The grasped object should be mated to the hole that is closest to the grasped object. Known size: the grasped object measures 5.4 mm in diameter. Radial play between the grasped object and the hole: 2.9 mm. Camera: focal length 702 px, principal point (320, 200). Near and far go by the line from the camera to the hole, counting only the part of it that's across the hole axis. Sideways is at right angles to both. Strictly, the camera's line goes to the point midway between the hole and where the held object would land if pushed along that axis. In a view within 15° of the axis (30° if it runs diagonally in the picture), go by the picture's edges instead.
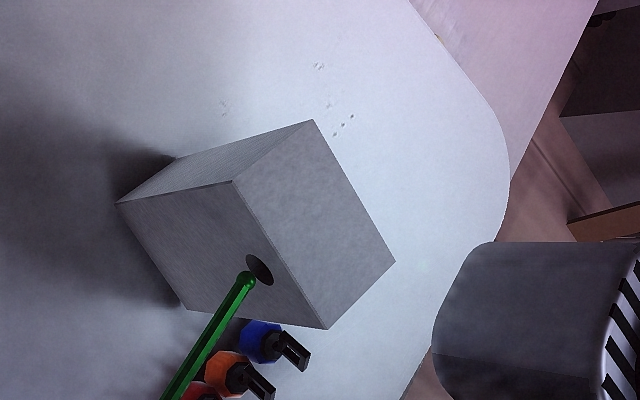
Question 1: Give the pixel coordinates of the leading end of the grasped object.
(251, 272)
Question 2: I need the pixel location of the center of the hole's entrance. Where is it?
(259, 270)
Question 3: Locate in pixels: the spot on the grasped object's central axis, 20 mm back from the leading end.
(209, 337)
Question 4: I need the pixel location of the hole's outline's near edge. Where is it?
(265, 264)
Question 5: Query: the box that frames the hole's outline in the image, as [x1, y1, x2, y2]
[245, 254, 273, 285]
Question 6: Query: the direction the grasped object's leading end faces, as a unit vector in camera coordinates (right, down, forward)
[0.49, -0.78, 0.39]
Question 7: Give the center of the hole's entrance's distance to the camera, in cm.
19.9 cm
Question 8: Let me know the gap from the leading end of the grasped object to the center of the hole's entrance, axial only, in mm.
6.2
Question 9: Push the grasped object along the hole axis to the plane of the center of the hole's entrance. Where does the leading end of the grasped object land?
(267, 258)
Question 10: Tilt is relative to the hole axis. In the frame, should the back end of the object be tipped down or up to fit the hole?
up
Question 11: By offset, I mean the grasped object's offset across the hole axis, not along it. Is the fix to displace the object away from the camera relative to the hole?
Yes
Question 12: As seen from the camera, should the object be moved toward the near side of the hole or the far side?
far
